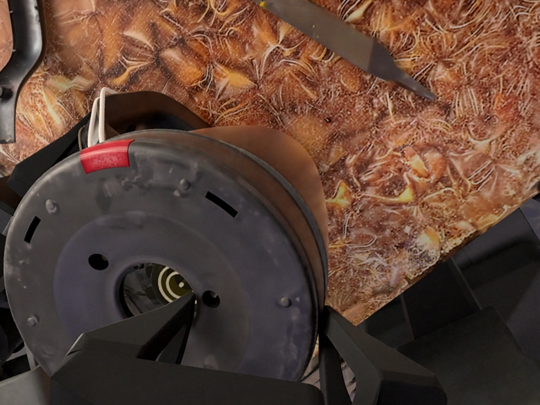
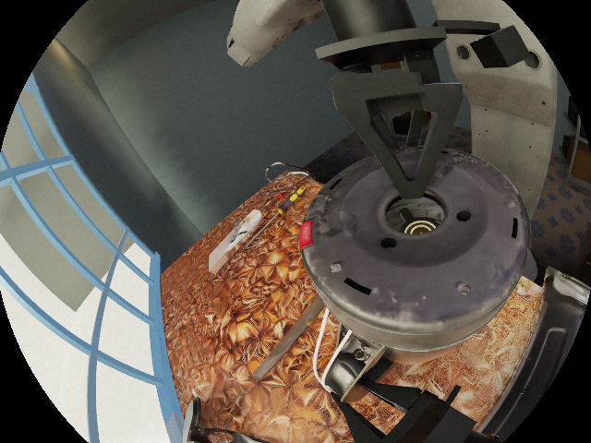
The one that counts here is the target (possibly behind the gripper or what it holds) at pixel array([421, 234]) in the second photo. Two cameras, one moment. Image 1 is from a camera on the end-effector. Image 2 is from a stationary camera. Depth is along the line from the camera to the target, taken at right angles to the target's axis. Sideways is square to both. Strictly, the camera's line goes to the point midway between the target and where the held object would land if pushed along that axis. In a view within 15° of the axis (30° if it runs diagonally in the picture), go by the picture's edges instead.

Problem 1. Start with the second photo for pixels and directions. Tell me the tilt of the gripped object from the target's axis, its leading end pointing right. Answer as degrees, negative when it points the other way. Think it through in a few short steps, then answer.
Leading end at (415, 233)
30 mm back along its center line: (413, 199)
If it were straight, that would be at (414, 199)
The difference has a component of 0.3 px left
At about 1.61 px/mm, that's 0.3 / 1.61 = 0.2 mm
Its rear end leans asin(0.2 / 30) = 0° that way
=> 0
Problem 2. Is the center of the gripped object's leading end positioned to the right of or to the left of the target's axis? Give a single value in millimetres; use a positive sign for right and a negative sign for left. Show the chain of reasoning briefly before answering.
Leading end at (415, 233), target at (421, 234)
Gap along the axis ≈ 3.3 mm
Pushed straight on, it lands at (415, 236)
Its miss has a component of 5.6 px left
Scale that way ≈ 1.36 px/mm
Offset = 5.6 / 1.36 = 4.1 mm
=> -4.1
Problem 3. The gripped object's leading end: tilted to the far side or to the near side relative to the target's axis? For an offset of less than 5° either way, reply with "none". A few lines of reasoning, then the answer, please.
Leading end at (415, 233)
30 mm back along its center line: (413, 199)
If it were straight, that would be at (414, 199)
The difference has a component of 0.2 px to the far side
At about 1.09 px/mm, that's 0.2 / 1.09 = 0.2 mm
Its rear end leans asin(0.2 / 30) = 0° that way
=> none
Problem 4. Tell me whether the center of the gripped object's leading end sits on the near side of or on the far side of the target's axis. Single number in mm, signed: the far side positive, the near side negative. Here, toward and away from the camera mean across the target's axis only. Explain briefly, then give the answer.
The second photo: leading end at (415, 233), target at (421, 234)
The first photo: leading end at (175, 279), target at (181, 284)
Let g be the gap along the axis, d the offset away from the second photo's camera, and s the offset to the right in the second photo
s ≈ -4.1 mm
In the second photo it looks 0.3 mm out along the axis: 0.66 g + 0.75 d + 0.02 s = 0.3
In the first photo it looks -0.2 mm out along the axis: 0.59 g - 0.36 d + 0.73 s = -0.2
Solving: g = 3.3 mm, d = -2.4 mm
=> -2.4
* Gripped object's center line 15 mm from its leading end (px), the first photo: (162, 294)
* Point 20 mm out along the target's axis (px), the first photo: (164, 304)
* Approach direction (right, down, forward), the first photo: [0.18, -0.29, 0.94]
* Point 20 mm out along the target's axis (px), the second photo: (421, 213)
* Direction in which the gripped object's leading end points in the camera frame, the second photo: [0.41, 0.70, 0.58]
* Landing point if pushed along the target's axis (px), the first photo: (177, 276)
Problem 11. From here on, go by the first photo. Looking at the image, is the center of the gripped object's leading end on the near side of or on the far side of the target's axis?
Near side
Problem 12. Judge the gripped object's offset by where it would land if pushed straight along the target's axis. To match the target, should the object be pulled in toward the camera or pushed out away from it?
Pushed out
